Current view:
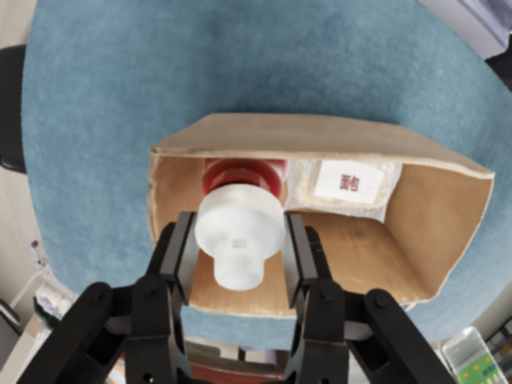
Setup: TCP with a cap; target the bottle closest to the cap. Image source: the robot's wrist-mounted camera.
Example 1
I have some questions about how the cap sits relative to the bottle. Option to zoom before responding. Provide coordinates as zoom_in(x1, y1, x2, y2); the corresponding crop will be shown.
zoom_in(170, 130, 350, 310)
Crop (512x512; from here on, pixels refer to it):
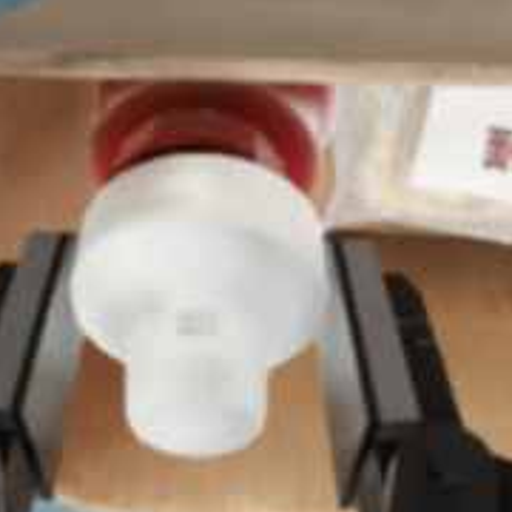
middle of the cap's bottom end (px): (201, 245)
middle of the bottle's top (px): (192, 225)
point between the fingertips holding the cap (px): (199, 300)
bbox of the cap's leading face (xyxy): [83, 151, 320, 317]
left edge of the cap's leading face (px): (82, 232)
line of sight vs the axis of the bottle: 31 deg
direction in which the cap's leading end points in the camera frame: [-0.02, -0.65, 0.76]
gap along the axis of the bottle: 6 mm
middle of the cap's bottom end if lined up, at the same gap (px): (189, 244)
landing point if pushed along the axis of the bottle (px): (204, 226)
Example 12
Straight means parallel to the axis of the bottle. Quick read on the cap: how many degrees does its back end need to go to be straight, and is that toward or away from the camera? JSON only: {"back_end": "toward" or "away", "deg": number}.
{"back_end": "toward", "deg": 13}
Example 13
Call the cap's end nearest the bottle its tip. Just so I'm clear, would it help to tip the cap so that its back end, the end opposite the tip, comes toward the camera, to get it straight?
Yes
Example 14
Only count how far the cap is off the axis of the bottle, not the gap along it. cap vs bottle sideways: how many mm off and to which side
2 mm, right
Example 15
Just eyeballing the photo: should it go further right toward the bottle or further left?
It should go further left.
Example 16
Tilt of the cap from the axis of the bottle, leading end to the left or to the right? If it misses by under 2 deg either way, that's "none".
left
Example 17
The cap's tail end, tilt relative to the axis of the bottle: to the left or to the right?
right
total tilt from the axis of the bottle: 14 deg
